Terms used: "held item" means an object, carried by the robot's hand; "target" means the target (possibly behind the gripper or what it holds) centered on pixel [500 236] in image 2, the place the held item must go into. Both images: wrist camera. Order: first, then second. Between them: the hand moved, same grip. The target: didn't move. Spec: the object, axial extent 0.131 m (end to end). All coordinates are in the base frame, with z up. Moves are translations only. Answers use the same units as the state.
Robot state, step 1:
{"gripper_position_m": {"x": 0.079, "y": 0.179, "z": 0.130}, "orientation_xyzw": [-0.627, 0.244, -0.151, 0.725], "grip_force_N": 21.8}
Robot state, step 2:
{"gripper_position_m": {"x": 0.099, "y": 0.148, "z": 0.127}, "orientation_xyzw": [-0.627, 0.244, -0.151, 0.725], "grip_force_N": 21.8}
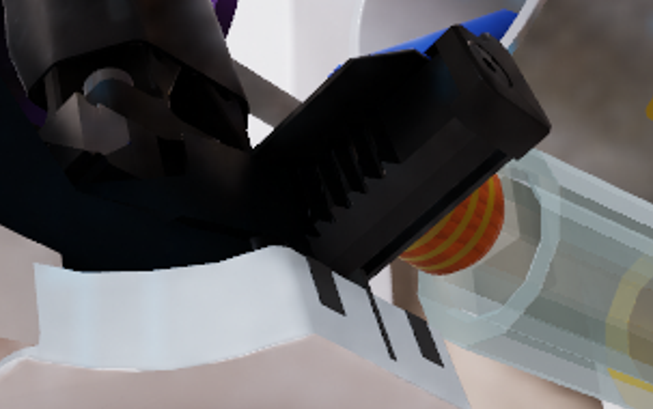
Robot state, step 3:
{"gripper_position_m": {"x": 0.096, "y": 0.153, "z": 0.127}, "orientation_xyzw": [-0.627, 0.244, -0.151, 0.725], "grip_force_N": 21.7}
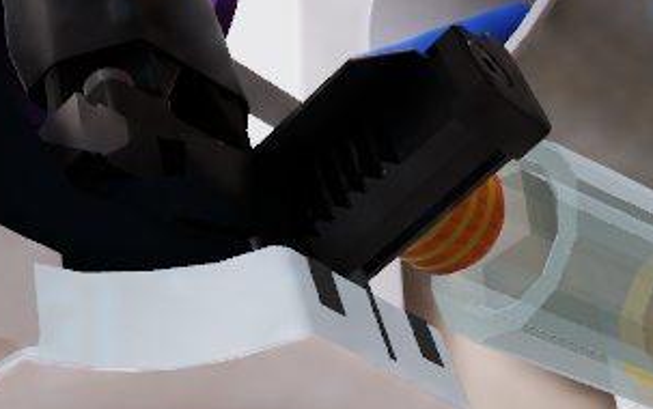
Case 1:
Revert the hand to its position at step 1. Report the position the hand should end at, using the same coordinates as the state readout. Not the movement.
{"x": 0.079, "y": 0.179, "z": 0.130}
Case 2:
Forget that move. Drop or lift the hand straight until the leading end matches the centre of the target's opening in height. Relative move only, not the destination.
{"x": 0.000, "y": 0.000, "z": -0.014}
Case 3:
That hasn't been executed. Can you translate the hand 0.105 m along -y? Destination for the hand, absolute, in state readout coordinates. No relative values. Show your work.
Now at {"x": 0.096, "y": 0.153, "z": 0.127}
Move by {"x": 0.000, "y": -0.105, "z": 0.000}
x: 0.096 + 0.000 = 0.096
y: 0.153 - 0.105 = 0.048
z: 0.127 + 0.000 = 0.127
Answer: {"x": 0.096, "y": 0.048, "z": 0.127}
